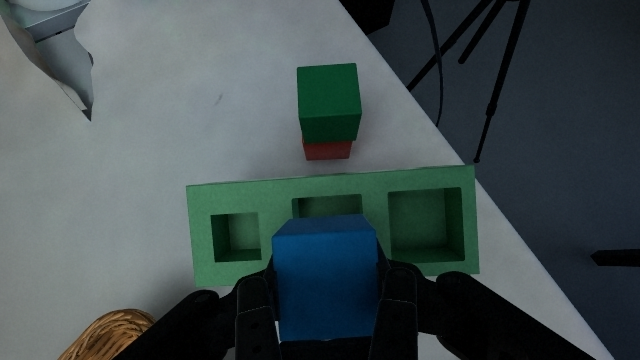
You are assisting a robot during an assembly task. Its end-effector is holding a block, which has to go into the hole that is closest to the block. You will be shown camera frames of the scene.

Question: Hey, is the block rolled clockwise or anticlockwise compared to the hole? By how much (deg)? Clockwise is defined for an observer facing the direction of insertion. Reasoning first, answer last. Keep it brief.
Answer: Across its leading end, its midline runs from (291, 257) to (366, 252)
Matched to the hole, that would run from (291, 256) to (366, 252)
So it's rolled about 0°
=> 0°
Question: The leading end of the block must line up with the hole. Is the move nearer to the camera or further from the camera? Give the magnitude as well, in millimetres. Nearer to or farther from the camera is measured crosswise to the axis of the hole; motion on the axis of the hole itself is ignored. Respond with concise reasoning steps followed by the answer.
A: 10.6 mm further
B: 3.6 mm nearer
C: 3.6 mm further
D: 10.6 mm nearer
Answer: Leading end at (328, 254), hole at (328, 232)
Gap along the axis ≈ 16.0 mm
Pushed straight in, it lands at (329, 247)
Its miss has a component of 14.9 px further from the camera
Scale that way ≈ 1.4 px/mm
Offset = 14.9 / 1.4 = 10.6 mm
=> D
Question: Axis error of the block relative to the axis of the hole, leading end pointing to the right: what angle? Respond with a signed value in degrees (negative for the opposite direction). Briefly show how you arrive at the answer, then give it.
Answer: Leading end at (328, 254)
30 mm back along its center line: (327, 271)
If it were straight, that would be at (326, 273)
The difference has a component of 1.0 px to the right
At about 1.88 px/mm, that's 1.0 / 1.88 = 0.5 mm
Its back end leans asin(0.5 / 30) = 1° that way, so its leading end points to the left
=> -1
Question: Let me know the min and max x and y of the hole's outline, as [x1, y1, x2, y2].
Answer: [291, 193, 366, 269]
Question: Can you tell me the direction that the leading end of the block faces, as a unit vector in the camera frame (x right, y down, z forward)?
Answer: [0.04, -0.02, 1.00]
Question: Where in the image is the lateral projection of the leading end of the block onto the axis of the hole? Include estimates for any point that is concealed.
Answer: (328, 238)
